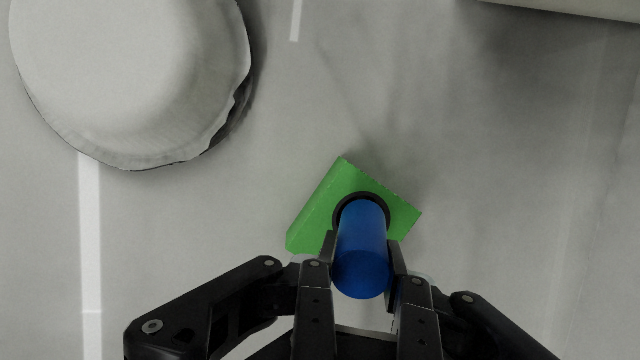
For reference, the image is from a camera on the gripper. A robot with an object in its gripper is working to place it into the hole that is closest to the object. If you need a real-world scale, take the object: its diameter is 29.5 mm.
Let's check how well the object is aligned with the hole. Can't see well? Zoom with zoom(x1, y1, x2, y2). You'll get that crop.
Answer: zoom(320, 120, 470, 270)
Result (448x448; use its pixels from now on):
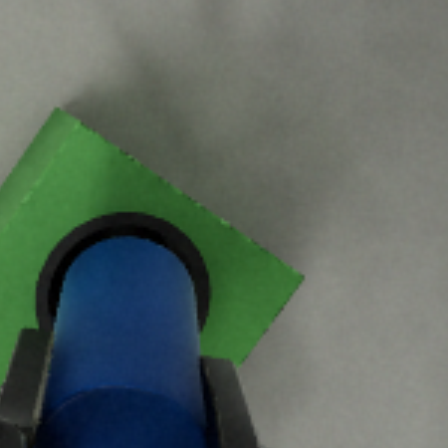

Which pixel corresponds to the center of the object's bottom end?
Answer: (127, 295)

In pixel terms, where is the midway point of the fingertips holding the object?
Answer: (121, 388)

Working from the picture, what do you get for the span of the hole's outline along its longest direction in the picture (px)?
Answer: 152 px

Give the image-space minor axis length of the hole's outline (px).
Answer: 143 px

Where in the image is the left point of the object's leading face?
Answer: (62, 290)

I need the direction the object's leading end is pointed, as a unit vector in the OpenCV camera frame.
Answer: [0.15, -0.33, 0.93]

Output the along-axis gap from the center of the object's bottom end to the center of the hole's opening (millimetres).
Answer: 4 mm

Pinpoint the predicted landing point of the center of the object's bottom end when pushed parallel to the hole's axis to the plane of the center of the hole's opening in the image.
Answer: (123, 290)

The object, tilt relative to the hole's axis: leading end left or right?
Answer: right

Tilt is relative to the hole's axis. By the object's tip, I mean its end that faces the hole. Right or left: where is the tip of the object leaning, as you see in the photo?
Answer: right

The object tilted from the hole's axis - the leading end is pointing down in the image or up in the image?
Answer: up

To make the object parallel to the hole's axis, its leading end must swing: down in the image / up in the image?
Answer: down

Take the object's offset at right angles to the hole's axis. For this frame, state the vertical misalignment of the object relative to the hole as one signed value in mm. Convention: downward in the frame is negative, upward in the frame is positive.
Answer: +2 mm
